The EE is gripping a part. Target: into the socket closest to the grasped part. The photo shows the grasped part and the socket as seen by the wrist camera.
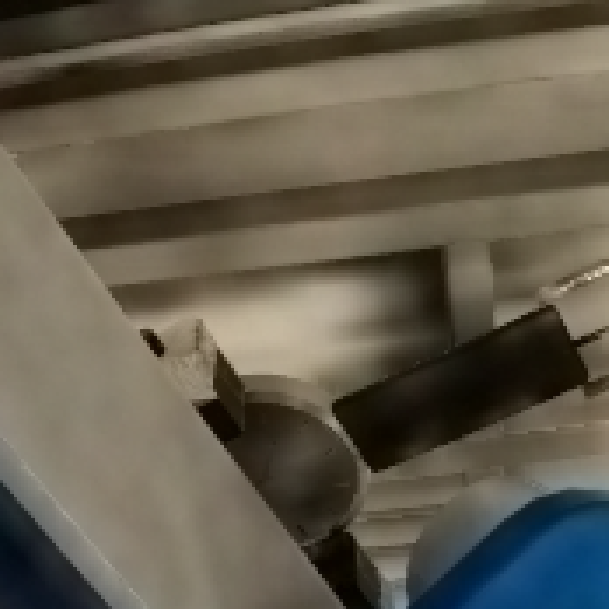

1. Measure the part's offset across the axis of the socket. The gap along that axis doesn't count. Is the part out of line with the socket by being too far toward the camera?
Yes
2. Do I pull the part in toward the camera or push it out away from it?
Push it out away from the camera, 2.2 mm.
